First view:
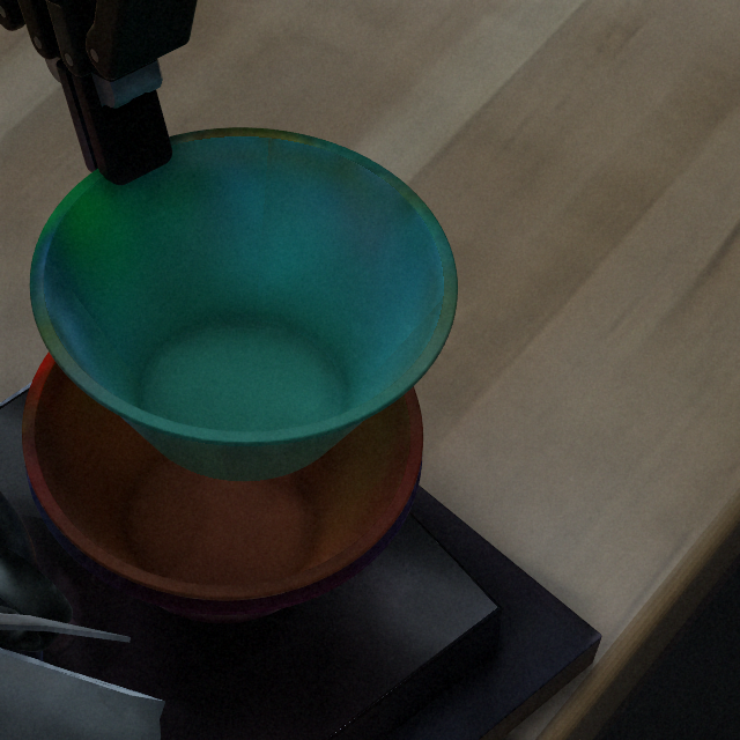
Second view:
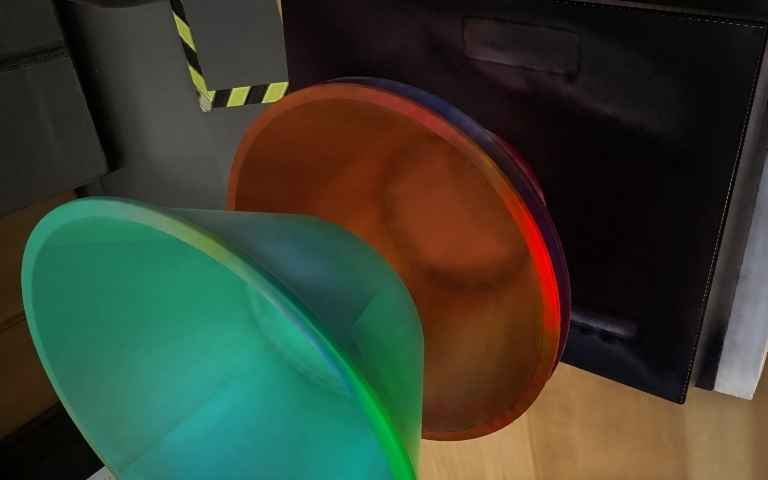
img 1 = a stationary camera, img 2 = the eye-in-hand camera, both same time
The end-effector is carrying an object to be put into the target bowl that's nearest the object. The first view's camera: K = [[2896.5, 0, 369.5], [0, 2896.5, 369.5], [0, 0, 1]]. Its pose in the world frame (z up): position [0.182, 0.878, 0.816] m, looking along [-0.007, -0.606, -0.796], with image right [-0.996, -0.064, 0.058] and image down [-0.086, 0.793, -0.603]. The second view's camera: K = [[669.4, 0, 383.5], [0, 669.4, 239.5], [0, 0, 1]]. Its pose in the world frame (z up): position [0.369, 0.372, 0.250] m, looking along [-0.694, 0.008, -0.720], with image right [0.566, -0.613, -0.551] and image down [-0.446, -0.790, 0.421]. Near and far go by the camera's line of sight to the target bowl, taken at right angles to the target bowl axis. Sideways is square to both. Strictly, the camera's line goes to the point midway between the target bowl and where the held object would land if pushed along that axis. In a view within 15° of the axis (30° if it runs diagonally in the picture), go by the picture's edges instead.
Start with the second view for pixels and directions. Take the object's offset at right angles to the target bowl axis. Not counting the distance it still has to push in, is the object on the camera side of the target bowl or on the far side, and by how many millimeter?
On the far side, 5.4 mm.
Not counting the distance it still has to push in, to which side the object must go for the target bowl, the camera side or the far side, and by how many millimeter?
To the camera side, 5.4 mm.
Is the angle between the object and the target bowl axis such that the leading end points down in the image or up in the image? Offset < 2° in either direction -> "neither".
Up
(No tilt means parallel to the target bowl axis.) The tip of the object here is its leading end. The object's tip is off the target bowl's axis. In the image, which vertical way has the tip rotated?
Up
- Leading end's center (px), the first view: [242, 401]
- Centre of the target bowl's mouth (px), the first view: [223, 428]
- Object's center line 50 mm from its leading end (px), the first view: [244, 288]
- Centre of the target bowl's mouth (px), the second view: [369, 278]
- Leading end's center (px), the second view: [331, 308]
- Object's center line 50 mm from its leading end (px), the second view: [216, 418]
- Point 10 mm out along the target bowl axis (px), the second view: [349, 294]
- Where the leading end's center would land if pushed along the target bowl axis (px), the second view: [359, 285]
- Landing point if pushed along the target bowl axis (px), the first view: [241, 429]
